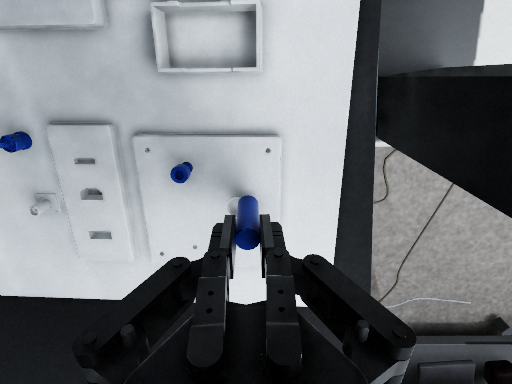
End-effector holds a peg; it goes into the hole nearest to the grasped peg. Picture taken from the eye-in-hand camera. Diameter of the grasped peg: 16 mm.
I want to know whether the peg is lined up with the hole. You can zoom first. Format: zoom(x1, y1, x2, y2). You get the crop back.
zoom(210, 160, 310, 260)
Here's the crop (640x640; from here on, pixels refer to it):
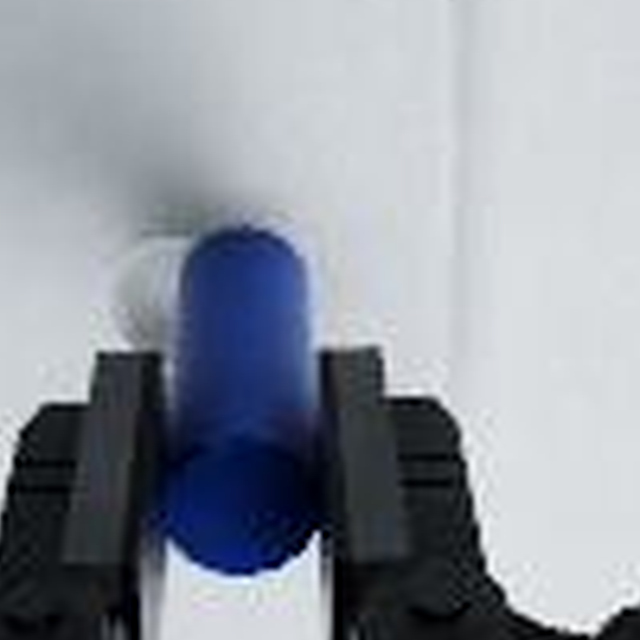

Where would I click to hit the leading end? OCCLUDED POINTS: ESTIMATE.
(243,284)

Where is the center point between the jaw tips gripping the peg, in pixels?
(241,463)

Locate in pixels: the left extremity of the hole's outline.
(108,285)

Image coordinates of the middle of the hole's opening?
(177,302)

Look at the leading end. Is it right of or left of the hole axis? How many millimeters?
7.4 mm right

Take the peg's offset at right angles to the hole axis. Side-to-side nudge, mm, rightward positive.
-7.4 mm

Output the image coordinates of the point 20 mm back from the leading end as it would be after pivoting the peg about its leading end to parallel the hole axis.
(228,356)

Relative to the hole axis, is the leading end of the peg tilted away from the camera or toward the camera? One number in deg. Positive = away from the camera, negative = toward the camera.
-2

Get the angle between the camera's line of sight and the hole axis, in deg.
25

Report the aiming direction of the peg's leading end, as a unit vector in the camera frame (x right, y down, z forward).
[-0.02, -0.41, 0.91]

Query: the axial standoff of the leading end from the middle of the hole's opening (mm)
3.3

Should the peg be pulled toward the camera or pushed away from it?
pushed

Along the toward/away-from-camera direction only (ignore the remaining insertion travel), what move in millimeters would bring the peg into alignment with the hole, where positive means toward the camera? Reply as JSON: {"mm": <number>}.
{"mm": -5.9}

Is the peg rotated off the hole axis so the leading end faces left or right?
Left

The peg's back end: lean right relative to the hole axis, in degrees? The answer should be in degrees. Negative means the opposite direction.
5

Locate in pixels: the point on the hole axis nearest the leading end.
(173,313)

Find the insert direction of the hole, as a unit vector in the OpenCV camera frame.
[0.06, -0.36, 0.93]

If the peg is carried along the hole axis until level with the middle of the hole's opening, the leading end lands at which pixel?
(246,273)
